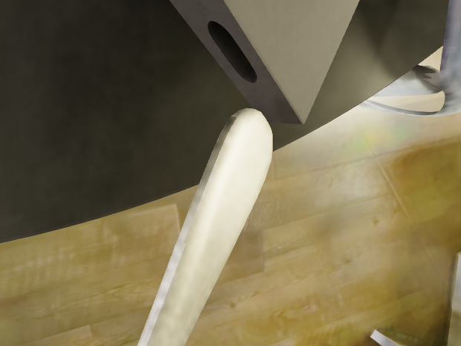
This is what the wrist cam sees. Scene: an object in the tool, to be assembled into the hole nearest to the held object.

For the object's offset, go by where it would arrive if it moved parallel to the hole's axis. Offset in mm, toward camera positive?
-2.1 mm
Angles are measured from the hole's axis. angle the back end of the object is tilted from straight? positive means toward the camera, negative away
+6.0°
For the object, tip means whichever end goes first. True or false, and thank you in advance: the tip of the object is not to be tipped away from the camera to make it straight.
True
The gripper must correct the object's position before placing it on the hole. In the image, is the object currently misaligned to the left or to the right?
To the right
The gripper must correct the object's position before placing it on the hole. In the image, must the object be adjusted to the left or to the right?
To the left
